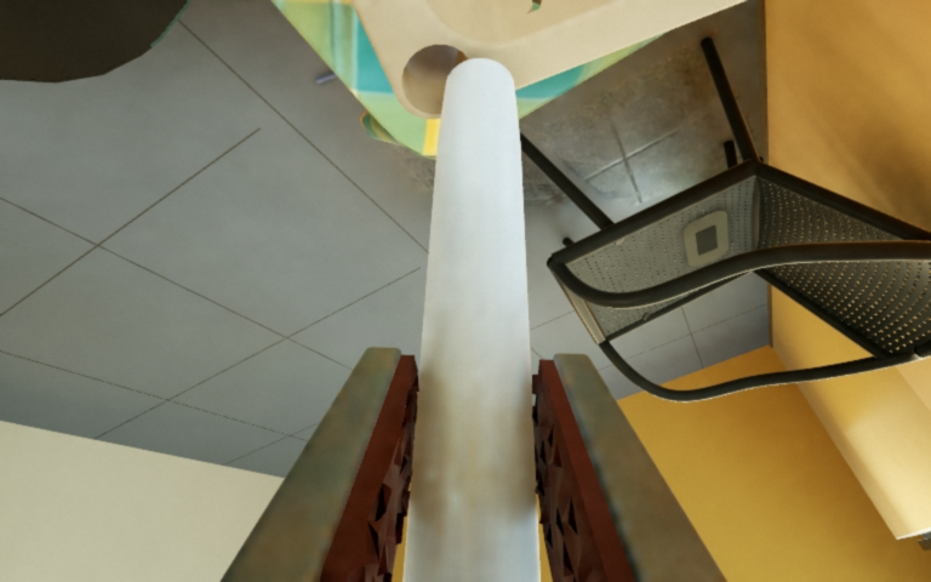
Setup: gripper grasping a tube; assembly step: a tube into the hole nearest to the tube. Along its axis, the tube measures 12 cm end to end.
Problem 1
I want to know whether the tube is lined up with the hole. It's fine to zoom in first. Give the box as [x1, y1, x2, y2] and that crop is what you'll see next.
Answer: [310, 0, 700, 390]
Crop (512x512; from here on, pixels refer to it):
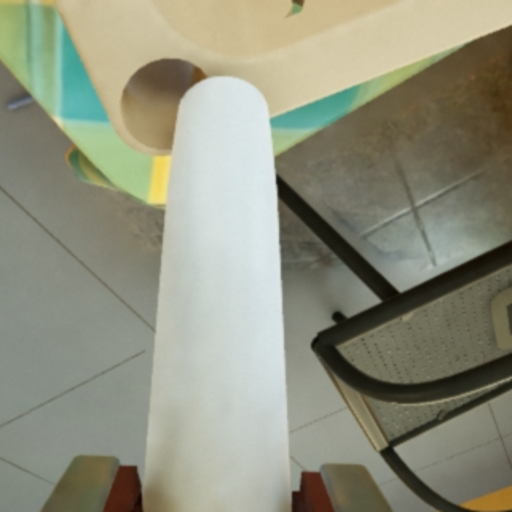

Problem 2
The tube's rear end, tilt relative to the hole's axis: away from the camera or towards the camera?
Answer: Away

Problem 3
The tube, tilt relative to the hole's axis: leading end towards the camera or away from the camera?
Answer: Towards

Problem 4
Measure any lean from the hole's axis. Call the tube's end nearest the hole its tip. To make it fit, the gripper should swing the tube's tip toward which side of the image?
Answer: Left

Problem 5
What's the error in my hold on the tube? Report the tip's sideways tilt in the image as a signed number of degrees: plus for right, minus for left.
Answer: 14°

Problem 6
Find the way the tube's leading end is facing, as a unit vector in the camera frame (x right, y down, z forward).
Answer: [0.03, -0.88, 0.47]

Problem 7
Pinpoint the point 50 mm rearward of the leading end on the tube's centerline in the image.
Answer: [218, 375]

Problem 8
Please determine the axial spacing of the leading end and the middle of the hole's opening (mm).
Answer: 4.1 mm

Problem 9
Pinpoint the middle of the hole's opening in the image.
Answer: [168, 106]

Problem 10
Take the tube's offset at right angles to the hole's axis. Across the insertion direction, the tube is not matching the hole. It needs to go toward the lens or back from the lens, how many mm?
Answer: Toward the lens, 2.5 mm.

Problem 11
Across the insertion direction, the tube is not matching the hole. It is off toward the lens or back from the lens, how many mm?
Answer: Back from the lens, 2.5 mm.

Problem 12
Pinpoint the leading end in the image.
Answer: [223, 114]
